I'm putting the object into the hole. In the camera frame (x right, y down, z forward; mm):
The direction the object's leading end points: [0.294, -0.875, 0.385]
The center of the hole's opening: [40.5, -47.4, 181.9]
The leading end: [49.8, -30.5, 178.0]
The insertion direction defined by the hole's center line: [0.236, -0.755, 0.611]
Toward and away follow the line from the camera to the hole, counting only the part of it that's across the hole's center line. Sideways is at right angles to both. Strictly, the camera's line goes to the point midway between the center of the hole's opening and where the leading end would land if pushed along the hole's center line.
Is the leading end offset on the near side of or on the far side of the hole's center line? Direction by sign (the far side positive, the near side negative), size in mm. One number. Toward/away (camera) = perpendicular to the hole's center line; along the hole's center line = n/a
9

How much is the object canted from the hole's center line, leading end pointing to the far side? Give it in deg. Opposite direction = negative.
-14.2

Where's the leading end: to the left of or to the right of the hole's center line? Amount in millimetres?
right, 12 mm

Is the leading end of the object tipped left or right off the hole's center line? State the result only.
right
